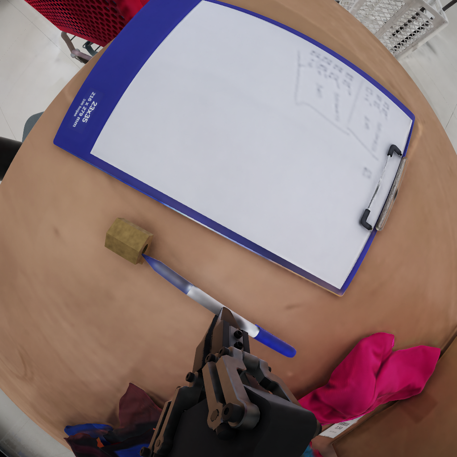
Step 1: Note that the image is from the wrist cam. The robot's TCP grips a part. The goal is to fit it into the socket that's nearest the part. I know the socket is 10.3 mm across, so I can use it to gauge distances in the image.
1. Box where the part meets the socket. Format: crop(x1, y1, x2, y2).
crop(100, 200, 200, 300)
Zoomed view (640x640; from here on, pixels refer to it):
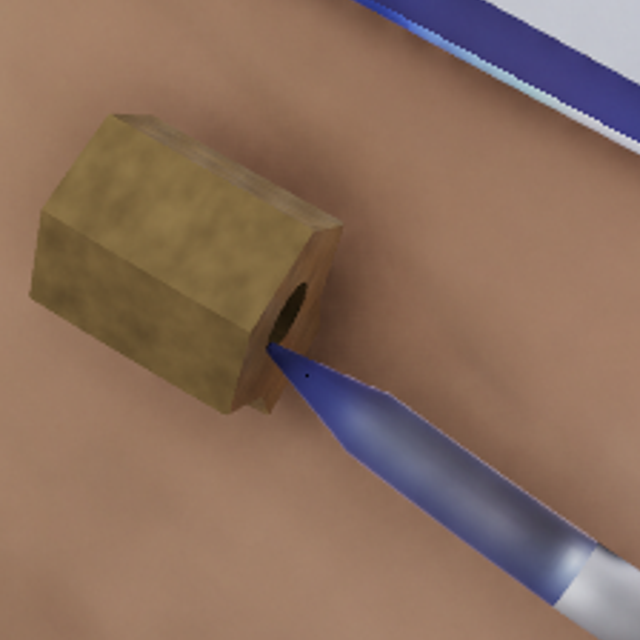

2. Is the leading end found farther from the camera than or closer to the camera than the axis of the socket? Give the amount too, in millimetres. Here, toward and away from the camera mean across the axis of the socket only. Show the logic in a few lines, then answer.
Leading end at (269, 346), socket at (287, 317)
Gap along the axis ≈ 0.4 mm
Pushed straight in, it lands at (266, 344)
Its miss has a component of 5.5 px closer to the camera
Scale that way ≈ 1.64 px/mm
Offset = 5.5 / 1.64 = 3.4 mm
Answer: closer, 3.4 mm

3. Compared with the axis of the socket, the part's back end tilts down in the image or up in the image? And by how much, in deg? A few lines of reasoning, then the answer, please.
Leading end at (269, 346)
50 mm back along its center line: (591, 585)
If it were straight, that would be at (622, 534)
The difference has a component of 59.5 px down in the image
At about 7.96 px/mm, that's 59.5 / 7.96 = 7.5 mm
Its back end leans asin(7.5 / 50) = 9° that way, so its leading end points up in the image
Answer: down, 9°

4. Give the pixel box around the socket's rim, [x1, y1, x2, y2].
[266, 281, 307, 353]

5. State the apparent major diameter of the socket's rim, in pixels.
80 px

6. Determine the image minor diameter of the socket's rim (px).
17 px

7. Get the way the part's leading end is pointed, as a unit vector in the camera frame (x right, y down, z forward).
[-0.81, -0.59, -0.04]

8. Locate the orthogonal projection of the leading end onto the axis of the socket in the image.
(290, 319)

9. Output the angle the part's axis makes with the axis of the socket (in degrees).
9°
